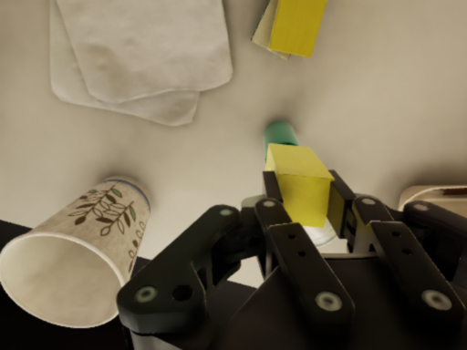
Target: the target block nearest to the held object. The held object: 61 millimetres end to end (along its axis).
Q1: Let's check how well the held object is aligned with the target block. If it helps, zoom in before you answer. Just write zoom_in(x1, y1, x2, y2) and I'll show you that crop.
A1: zoom_in(230, 120, 360, 250)
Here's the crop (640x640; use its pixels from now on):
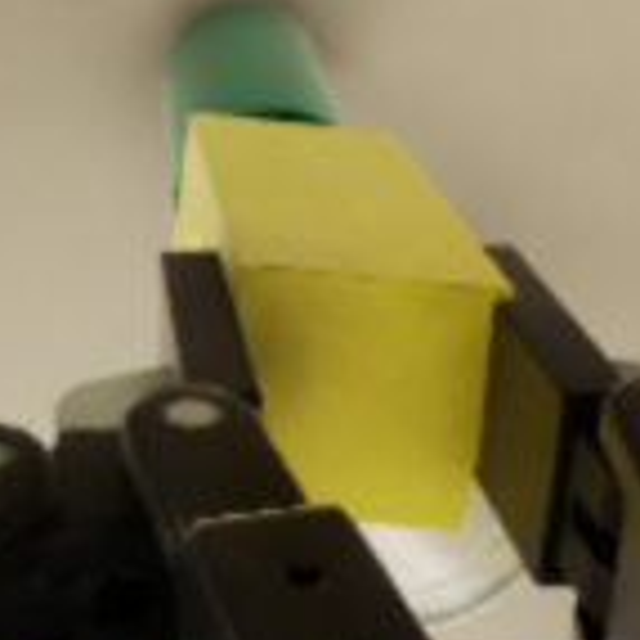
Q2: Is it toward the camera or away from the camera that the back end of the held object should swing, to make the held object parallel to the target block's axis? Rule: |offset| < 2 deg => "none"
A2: away
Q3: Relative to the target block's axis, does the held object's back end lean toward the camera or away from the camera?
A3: toward
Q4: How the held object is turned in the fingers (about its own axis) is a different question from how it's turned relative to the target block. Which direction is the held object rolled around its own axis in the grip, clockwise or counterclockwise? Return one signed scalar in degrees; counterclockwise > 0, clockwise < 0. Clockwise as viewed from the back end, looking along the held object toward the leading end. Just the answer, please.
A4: -7
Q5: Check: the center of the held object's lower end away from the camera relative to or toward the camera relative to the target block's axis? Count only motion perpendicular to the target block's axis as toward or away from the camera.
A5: away
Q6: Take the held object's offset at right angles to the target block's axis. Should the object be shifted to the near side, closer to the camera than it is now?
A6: Yes
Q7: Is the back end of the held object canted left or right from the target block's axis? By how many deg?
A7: right, 3 deg
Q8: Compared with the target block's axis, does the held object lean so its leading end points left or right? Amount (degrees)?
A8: left, 3 deg
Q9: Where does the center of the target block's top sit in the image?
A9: (271, 201)
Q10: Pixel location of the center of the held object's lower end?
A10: (275, 218)
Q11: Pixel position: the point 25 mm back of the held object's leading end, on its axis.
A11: (302, 281)
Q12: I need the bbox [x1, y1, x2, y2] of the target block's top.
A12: [175, 110, 368, 287]
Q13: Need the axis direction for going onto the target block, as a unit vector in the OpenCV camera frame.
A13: [0.05, -0.43, 0.90]
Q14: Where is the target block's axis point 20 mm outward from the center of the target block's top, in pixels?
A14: (287, 259)
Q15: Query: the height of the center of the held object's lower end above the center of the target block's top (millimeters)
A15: 3 mm
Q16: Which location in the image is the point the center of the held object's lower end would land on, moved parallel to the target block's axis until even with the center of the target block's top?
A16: (273, 211)
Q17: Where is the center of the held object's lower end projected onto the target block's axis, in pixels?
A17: (273, 208)
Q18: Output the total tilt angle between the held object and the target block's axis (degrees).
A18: 5 deg
